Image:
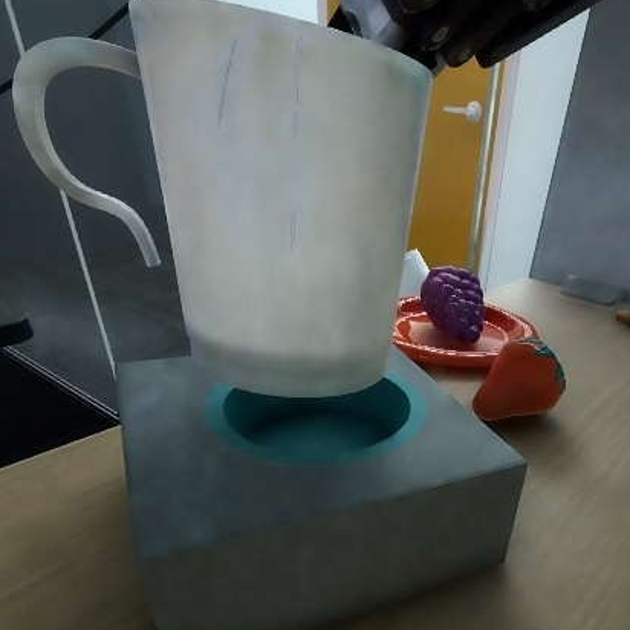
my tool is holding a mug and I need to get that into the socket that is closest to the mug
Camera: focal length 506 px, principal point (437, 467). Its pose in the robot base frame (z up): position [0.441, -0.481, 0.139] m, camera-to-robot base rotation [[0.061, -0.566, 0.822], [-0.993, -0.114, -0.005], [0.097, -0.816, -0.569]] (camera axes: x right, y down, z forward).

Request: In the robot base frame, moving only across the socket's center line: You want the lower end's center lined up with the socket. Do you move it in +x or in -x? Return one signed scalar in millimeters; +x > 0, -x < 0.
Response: 5.6
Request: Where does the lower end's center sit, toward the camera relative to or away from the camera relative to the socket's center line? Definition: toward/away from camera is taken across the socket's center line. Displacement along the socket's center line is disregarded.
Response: Toward
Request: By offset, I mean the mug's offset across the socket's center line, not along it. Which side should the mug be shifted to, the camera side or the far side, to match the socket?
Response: The far side, 3.4 mm.
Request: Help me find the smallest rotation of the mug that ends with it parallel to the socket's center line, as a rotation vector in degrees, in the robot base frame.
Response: [-3, -4, 0]
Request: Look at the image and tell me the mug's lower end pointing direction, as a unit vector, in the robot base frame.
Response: [-0.07, 0.05, -1.00]
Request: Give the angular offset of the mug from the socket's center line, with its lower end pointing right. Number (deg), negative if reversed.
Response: -4
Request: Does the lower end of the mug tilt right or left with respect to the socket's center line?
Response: Left
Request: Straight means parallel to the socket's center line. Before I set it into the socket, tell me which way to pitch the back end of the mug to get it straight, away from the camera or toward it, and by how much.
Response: Toward the camera by 3°
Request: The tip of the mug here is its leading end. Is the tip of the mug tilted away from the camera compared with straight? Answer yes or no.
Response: no
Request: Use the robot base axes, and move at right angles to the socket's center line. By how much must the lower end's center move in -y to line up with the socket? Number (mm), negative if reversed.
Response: 6.9
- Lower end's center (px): (294, 358)
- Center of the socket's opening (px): (320, 402)
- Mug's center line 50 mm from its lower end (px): (296, 194)
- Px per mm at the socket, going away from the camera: 1.3
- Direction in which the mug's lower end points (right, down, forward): [-0.16, 0.85, 0.51]
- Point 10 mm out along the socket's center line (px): (319, 377)
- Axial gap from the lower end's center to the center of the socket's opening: 19.0 mm
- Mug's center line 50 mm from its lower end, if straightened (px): (282, 193)
